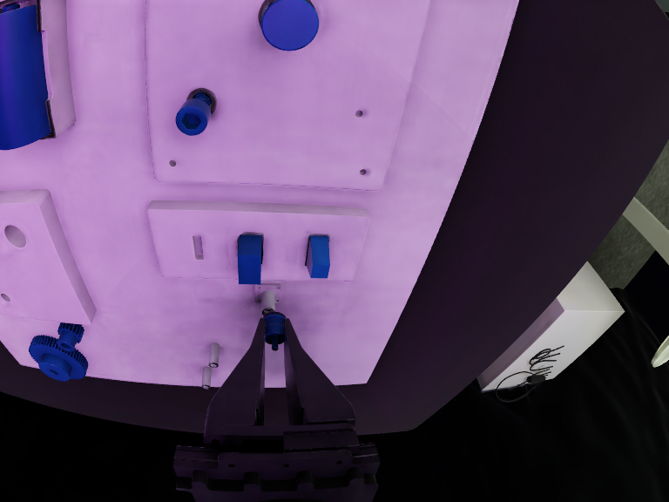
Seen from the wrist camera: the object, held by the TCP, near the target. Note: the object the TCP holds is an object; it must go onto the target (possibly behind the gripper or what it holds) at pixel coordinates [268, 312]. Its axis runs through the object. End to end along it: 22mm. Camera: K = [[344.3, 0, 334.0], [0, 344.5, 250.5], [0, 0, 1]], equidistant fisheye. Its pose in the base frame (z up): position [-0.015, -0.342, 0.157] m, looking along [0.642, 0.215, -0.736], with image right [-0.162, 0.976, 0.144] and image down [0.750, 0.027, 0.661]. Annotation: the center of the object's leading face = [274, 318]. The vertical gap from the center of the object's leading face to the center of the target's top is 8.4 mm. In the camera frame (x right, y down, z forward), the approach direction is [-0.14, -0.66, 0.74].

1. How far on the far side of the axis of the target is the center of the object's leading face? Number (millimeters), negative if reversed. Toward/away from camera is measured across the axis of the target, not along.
-5

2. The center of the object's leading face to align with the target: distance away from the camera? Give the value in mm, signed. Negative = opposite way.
5

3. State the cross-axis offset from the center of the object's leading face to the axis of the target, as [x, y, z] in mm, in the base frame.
[5.2, -3.3, 0.0]

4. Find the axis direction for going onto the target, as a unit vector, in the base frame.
[0.00, 0.00, -1.00]

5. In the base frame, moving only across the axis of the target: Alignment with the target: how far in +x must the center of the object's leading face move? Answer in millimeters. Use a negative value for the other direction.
5
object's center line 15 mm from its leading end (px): [274, 339]
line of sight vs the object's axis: 53°
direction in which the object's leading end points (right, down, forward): [-0.13, -0.66, 0.74]
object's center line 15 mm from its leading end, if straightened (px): [275, 339]
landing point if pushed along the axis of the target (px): [274, 307]
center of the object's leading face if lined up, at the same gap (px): [268, 323]
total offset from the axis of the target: 6 mm
